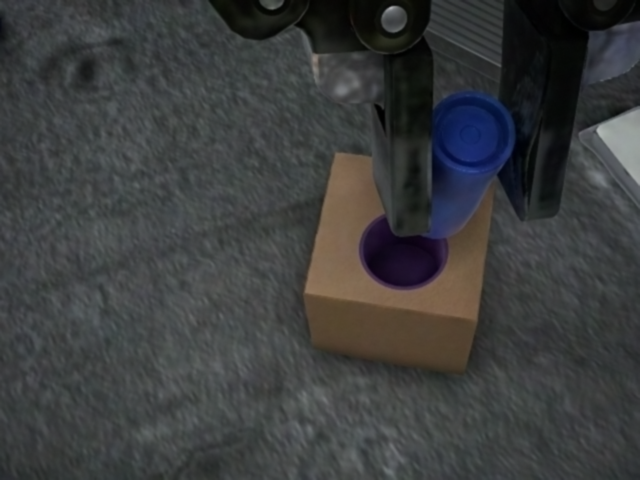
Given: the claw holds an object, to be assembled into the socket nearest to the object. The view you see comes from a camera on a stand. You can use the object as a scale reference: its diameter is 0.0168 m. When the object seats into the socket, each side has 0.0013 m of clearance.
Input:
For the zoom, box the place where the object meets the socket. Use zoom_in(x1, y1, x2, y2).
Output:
zoom_in(200, 10, 570, 380)
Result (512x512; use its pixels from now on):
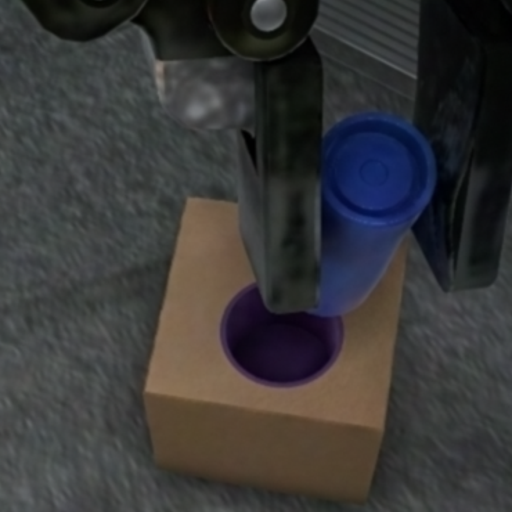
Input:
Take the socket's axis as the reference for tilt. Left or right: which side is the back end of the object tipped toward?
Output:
Right
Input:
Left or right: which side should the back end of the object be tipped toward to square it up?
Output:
Left
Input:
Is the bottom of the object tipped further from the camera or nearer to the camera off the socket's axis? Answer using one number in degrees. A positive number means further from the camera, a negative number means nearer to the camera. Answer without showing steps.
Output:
11.6
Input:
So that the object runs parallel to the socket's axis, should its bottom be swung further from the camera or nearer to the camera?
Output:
Nearer
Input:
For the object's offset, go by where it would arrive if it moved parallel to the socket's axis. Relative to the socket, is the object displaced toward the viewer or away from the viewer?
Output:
Away from the viewer
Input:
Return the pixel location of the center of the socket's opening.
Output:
[281, 331]
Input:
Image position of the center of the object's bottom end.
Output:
[325, 267]
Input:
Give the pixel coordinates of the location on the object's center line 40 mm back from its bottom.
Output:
[369, 180]
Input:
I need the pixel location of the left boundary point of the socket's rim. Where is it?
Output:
[225, 326]
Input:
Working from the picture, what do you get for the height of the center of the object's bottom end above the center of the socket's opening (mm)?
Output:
14.1 mm
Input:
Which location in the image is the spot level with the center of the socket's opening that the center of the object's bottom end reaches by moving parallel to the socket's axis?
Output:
[320, 307]
